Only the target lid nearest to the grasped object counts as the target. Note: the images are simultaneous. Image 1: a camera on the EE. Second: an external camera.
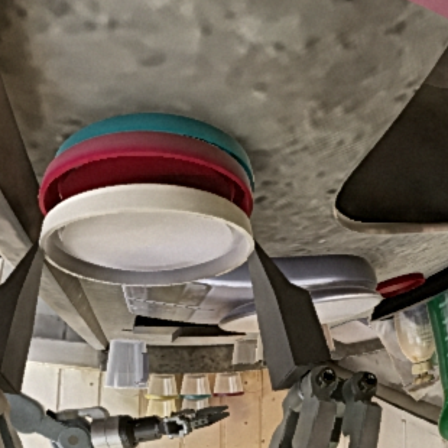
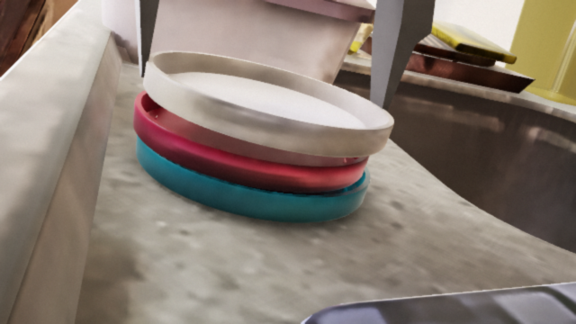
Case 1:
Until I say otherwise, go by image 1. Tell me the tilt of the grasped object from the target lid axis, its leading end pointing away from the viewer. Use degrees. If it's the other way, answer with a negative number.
+1
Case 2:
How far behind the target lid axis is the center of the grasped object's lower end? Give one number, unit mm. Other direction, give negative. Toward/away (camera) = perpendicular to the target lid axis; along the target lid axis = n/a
+7.6
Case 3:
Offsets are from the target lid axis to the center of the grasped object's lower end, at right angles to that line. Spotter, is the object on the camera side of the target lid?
No
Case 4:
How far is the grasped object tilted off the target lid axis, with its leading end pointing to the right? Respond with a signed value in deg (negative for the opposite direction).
-1
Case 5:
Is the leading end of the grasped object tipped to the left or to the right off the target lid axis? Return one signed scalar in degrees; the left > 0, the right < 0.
+1
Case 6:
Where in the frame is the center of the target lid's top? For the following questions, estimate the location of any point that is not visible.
x=145, y=216
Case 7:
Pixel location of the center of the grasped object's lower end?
x=146, y=237
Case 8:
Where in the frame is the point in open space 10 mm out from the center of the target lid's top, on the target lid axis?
x=144, y=240
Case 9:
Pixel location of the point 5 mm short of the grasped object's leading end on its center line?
x=146, y=249
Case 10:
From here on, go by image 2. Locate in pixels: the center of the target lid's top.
x=256, y=119
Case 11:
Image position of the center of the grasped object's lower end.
x=266, y=111
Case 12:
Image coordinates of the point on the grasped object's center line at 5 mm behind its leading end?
x=270, y=97
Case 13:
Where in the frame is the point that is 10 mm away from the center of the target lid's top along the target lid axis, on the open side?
x=262, y=92
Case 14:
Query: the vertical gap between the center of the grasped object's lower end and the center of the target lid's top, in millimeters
5.4 mm
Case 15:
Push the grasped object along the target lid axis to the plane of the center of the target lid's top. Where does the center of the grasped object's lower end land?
x=263, y=127
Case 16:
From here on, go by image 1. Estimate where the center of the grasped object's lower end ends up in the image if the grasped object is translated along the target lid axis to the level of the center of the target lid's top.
x=147, y=224
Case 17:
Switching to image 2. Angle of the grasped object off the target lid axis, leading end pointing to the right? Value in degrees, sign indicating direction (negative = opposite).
-1
